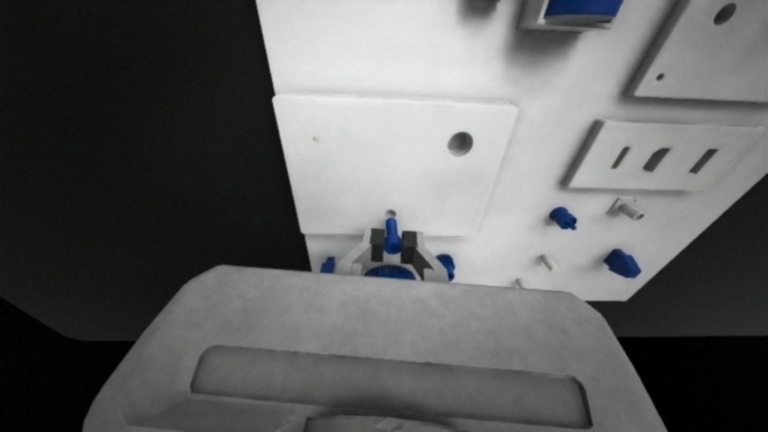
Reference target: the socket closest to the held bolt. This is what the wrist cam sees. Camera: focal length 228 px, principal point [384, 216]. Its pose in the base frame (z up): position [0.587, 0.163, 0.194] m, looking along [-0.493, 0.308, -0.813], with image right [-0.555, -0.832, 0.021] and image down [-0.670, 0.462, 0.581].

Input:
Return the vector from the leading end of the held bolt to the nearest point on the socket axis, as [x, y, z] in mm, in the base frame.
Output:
[0.4, 0.2, 0.0]
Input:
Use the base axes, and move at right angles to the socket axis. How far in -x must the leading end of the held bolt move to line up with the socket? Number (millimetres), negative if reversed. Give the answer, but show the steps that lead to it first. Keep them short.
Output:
Move right ≈ -0.4 mm, along [-0.49, -0.87, 0.00]
Move away from the camera ≈ -0.2 mm, along [-0.87, 0.49, 0.00]
x: -0.4 × -0.49 + -0.2 × -0.87 = 0.4 mm
Answer: -0.4
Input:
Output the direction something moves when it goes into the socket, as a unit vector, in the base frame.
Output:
[0.00, 0.00, -1.00]
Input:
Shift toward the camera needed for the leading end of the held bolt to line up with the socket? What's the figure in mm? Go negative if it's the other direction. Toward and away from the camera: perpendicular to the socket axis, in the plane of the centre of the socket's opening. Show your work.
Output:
Leading end at [391, 221], socket at [390, 214]
Gap along the axis ≈ 9.3 mm
Pushed straight in, it lands at [390, 214]
Its miss has a component of 0.2 px away from the camera
Scale that way ≈ 1.0 px/mm
Offset = 0.2 / 1.0 = 0.2 mm
Answer: 0.2
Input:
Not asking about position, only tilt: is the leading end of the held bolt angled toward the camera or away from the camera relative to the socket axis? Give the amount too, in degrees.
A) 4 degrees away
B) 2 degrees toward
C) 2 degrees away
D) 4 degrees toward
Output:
D
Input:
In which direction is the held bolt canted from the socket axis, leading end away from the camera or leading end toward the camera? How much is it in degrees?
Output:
4 degrees toward
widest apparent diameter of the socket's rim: 11 px
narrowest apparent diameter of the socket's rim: 9 px
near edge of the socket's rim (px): [389, 210]
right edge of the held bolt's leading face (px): [396, 221]
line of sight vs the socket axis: 35 degrees
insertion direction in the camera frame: [-0.02, -0.58, 0.81]
